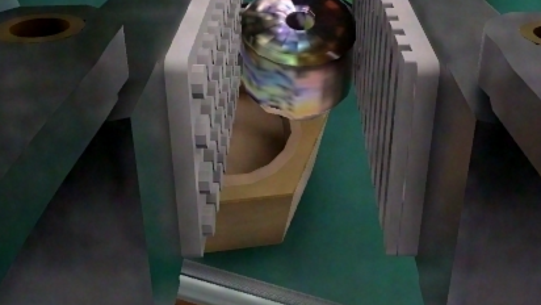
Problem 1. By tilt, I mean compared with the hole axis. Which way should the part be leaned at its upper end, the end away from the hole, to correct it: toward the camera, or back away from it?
Toward the camera

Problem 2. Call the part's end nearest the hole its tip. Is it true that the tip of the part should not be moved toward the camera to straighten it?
Yes

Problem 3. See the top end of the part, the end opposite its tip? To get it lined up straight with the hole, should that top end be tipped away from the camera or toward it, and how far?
Toward the camera, 12 degrees.

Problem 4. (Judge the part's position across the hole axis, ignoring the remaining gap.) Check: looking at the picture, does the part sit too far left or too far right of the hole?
Too far right

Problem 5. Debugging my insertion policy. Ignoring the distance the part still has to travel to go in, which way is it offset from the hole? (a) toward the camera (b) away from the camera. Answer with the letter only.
a

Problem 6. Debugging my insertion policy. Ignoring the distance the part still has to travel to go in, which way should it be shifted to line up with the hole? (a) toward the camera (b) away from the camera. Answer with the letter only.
b

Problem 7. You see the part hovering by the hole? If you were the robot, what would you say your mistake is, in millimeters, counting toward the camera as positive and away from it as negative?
+4.6 mm

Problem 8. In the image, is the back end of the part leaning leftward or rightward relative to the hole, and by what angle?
Leftward, 4°
